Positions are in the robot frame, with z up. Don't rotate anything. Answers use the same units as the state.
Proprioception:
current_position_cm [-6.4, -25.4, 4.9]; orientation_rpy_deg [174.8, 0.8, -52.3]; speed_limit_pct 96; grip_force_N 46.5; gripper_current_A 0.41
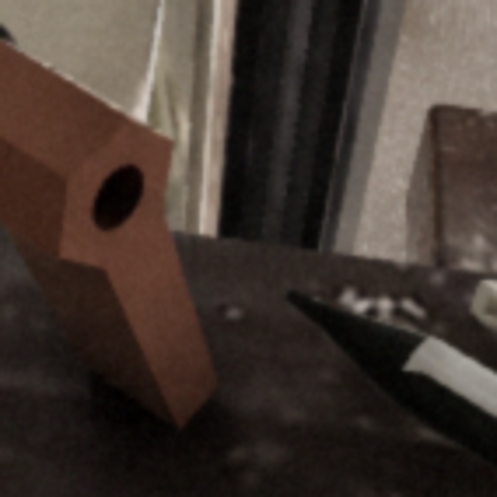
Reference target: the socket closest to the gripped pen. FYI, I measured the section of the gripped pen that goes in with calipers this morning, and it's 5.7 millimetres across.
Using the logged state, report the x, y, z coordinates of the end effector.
[-6.4, -25.4, 4.9]
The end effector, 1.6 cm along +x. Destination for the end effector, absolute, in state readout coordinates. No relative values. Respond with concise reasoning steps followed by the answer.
Now at [-6.4, -25.4, 4.9]
Move by [1.6, 0.0, 0.0]
x: -6.4 + 1.6 = -4.8
y: -25.4 + 0.0 = -25.4
z: 4.9 + 0.0 = 4.9
Final answer: [-4.8, -25.4, 4.9]
